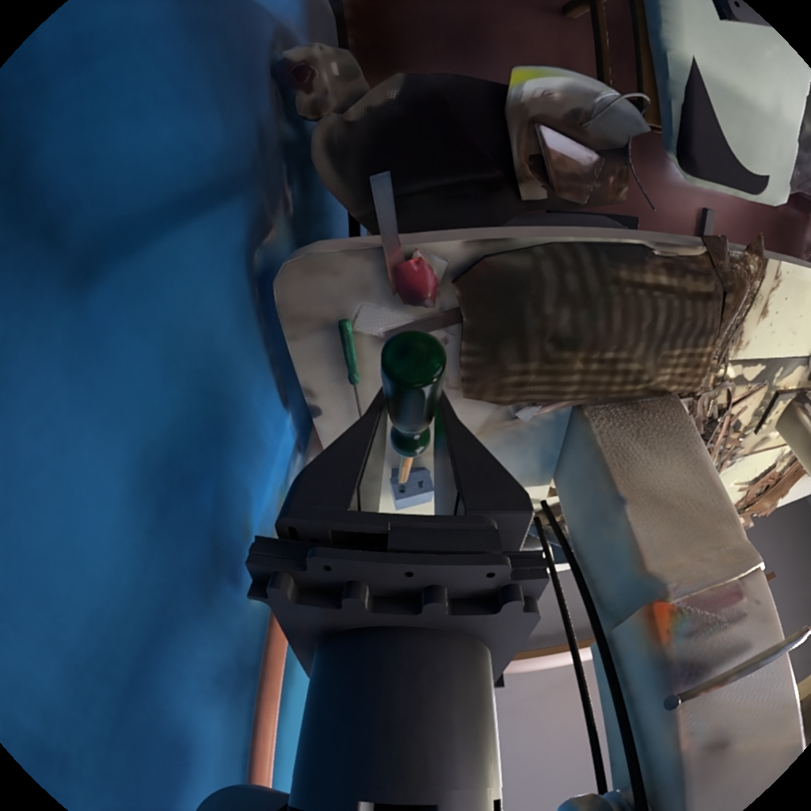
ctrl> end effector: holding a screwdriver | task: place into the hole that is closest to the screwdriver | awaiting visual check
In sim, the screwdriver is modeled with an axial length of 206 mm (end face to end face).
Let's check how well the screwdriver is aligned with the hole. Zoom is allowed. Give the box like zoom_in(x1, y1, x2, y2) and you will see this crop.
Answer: zoom_in(350, 430, 450, 530)
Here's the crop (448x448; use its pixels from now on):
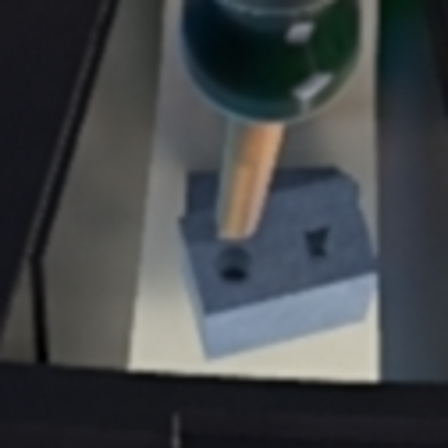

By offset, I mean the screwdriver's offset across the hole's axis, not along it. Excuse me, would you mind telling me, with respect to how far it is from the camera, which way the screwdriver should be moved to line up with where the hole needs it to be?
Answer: Nearer the camera

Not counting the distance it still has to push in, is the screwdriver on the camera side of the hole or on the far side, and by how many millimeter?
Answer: On the far side, 5.5 mm.

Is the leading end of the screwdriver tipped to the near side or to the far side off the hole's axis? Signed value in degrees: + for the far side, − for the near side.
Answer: +5
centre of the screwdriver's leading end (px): (233, 234)
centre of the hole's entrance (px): (233, 264)
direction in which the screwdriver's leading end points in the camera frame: [-0.02, 0.41, 0.91]
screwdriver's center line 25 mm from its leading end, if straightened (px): (235, 193)
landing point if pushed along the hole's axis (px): (233, 236)
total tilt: 5 degrees
